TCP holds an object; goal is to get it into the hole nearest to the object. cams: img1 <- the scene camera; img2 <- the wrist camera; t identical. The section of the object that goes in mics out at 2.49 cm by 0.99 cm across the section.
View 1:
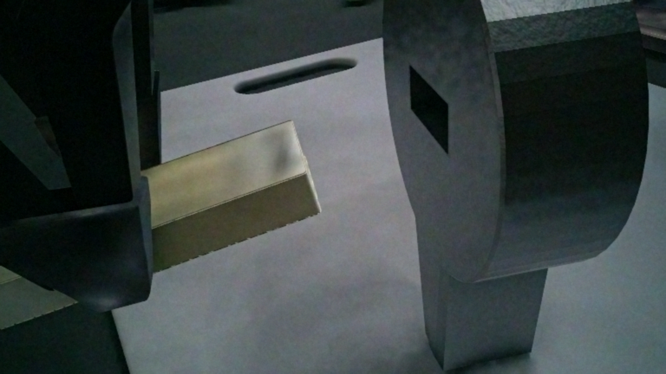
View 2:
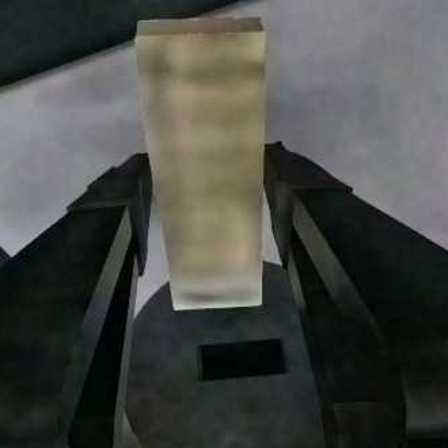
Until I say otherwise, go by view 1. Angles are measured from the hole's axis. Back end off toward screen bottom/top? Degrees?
Toward screen bottom, 10°
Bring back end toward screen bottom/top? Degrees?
Toward screen top, 10°
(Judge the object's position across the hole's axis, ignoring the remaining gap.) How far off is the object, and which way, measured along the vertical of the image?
8 mm toward the bottom
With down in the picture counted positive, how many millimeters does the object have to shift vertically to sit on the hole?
-8 mm
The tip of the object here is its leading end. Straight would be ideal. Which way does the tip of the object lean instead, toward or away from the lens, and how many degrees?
Toward the lens, 6°
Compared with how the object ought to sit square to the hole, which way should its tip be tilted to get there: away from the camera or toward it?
Away from the camera
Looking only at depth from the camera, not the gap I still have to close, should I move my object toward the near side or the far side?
Toward the far side.
